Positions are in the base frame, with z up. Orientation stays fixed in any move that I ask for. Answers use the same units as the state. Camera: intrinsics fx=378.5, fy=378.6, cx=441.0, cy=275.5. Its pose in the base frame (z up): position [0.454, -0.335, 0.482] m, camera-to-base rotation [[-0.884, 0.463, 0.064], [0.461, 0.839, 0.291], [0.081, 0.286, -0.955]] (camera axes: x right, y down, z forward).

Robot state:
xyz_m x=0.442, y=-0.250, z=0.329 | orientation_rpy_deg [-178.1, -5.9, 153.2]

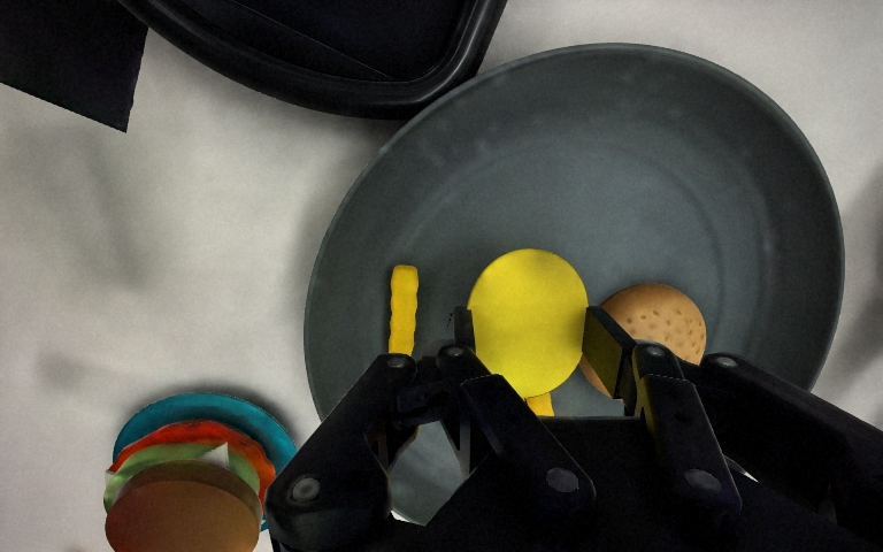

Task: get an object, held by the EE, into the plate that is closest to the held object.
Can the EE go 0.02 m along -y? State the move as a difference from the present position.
x=0.000, y=-0.020, z=0.000
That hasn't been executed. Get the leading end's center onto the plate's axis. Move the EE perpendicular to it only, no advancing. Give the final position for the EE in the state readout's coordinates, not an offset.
x=0.423, y=-0.224, z=0.329
